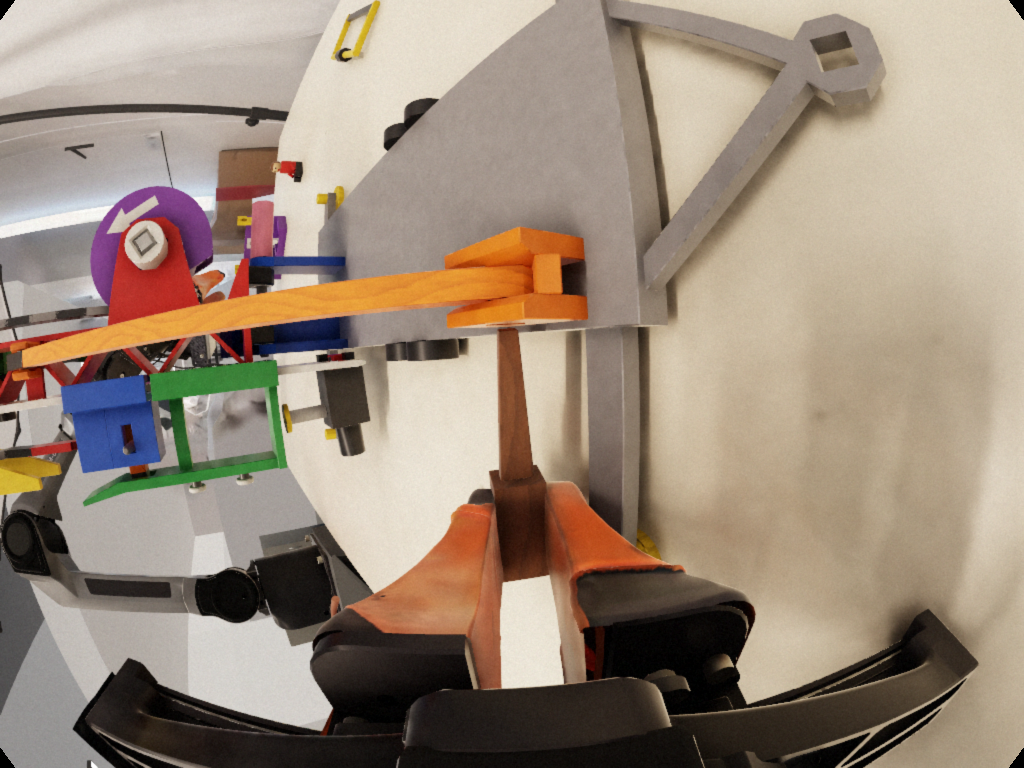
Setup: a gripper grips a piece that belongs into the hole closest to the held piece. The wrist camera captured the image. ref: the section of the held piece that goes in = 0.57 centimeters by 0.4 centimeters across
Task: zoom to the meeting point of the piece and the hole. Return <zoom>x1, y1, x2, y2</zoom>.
<zoom>430, 300, 580, 450</zoom>
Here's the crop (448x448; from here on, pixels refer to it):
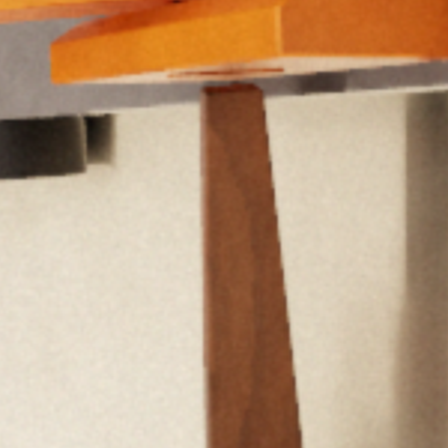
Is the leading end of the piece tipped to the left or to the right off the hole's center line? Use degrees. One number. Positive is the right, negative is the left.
0
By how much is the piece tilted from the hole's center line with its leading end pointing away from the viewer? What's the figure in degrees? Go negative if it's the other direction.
-9
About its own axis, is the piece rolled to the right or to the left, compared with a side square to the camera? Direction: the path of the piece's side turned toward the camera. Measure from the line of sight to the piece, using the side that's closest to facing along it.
right
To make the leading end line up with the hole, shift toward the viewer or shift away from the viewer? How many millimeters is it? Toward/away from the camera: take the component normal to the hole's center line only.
Hard to tell from this view: somewhere between 8 mm toward and 15 mm away. A closer look or another angle would help.
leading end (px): [230, 87]
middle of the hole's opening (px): [225, 71]
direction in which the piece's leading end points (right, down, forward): [-0.06, -0.97, -0.25]
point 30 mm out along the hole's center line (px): [249, 419]
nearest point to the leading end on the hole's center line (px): [226, 88]
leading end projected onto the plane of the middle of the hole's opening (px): [229, 69]
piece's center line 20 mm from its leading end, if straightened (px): [246, 327]
